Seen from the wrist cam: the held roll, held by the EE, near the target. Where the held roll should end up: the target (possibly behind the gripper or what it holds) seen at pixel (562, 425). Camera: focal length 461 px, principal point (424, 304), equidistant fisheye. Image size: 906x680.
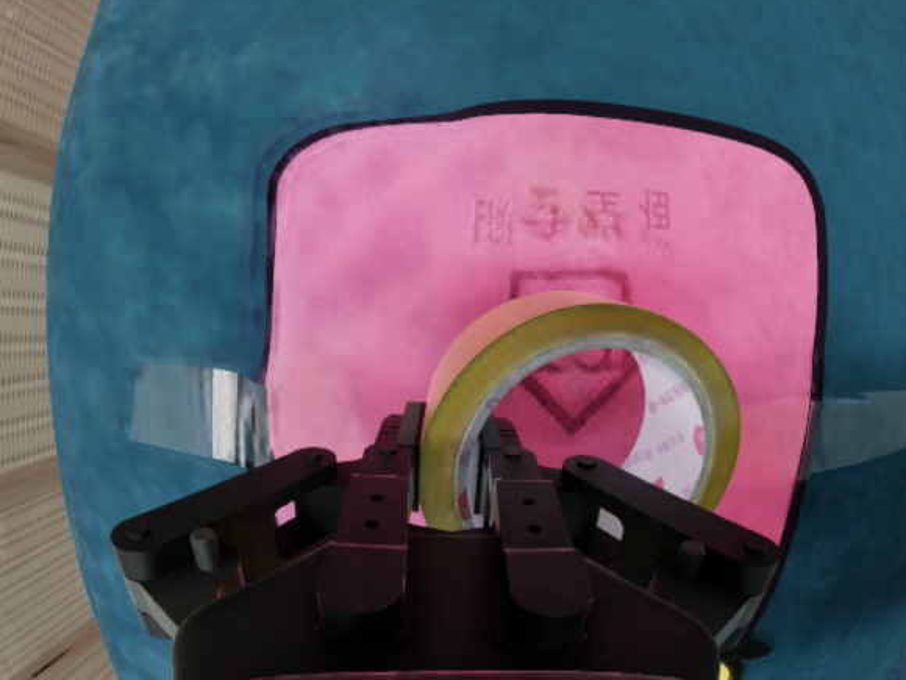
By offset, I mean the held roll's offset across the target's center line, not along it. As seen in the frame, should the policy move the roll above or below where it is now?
Below

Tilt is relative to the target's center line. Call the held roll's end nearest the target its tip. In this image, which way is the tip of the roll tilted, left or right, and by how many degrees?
Left, 5 degrees

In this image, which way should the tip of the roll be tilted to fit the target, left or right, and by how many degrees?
Right, 5 degrees

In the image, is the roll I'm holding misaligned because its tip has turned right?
No

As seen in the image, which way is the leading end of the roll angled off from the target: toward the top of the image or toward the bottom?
top

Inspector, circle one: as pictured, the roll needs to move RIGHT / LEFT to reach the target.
Right
